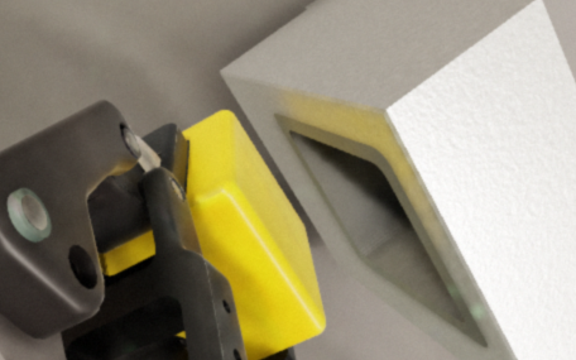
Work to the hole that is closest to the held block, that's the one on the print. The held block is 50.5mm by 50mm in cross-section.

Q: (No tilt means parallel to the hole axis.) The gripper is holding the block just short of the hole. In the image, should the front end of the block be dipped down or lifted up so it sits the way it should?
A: up
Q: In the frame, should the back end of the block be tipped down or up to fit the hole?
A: down
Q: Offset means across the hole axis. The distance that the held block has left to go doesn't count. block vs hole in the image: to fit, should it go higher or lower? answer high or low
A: low
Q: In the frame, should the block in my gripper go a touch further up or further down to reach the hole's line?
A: down
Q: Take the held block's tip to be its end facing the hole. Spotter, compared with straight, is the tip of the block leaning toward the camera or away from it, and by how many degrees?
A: Toward the camera, 19°
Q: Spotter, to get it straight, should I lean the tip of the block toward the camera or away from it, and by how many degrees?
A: Away from the camera, 19°
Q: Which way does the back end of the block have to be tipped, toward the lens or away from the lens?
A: Toward the lens
